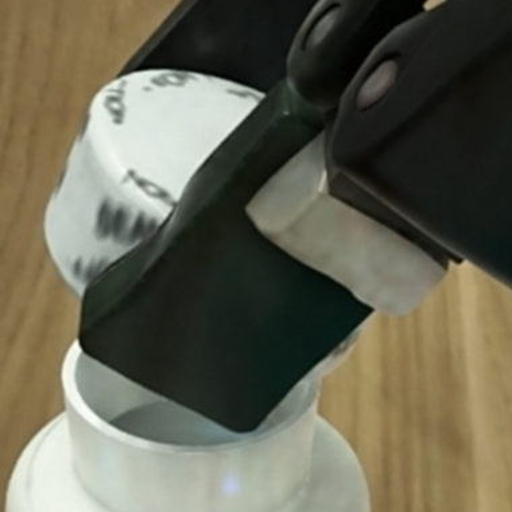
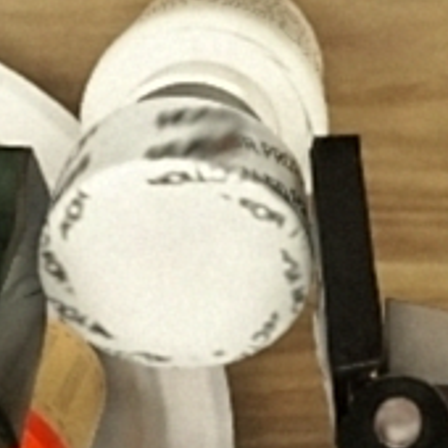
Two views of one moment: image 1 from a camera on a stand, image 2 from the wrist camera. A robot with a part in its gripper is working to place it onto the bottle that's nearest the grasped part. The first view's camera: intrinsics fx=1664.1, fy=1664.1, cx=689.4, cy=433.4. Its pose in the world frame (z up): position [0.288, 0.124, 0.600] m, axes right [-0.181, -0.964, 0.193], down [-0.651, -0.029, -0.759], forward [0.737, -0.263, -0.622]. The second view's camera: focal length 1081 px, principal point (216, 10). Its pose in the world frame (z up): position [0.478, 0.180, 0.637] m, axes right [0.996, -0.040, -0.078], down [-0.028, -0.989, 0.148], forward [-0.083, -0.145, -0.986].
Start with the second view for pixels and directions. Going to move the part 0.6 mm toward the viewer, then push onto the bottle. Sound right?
No. Swing the part's tail end 9° to the left and 20° toward the viewer, pivoting on its leading end. Then make that move, and slide it straight on.
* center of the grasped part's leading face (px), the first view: (200, 284)
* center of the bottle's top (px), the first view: (194, 371)
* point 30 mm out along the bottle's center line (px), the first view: (196, 165)
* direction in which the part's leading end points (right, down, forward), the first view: [-0.52, 0.71, 0.47]
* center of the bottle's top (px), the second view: (191, 164)
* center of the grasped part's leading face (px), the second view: (182, 193)
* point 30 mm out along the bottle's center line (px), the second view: (169, 227)
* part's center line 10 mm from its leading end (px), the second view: (177, 237)
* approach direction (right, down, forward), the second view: [0.08, -0.15, 0.99]
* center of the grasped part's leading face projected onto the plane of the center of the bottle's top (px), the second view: (190, 168)
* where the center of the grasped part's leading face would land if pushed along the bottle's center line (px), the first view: (199, 372)
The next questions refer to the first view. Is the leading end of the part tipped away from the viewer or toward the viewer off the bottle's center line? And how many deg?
1° toward
